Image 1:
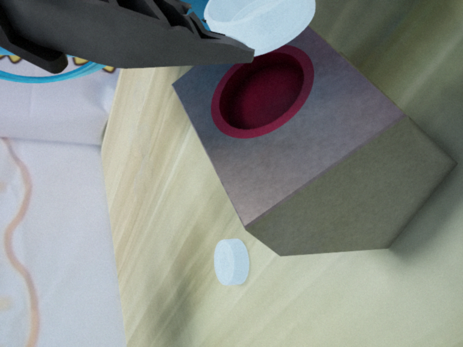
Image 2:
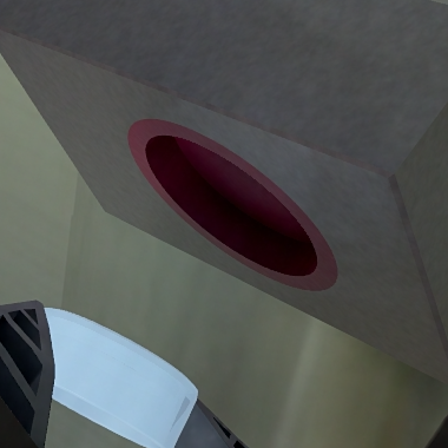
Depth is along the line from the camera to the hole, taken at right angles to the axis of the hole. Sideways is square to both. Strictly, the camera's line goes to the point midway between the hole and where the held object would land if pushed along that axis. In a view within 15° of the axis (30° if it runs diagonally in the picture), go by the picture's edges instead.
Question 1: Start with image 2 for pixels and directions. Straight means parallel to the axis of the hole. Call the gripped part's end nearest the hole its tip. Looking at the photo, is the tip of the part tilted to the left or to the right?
To the left.
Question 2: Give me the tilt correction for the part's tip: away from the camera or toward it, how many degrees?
Away from the camera, 2°
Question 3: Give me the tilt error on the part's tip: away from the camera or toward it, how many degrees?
Toward the camera, 2°
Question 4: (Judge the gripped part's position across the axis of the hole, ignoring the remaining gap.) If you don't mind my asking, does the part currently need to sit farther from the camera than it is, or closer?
closer
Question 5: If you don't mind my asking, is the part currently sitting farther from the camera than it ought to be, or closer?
farther
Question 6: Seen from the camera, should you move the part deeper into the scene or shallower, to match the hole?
Shallower
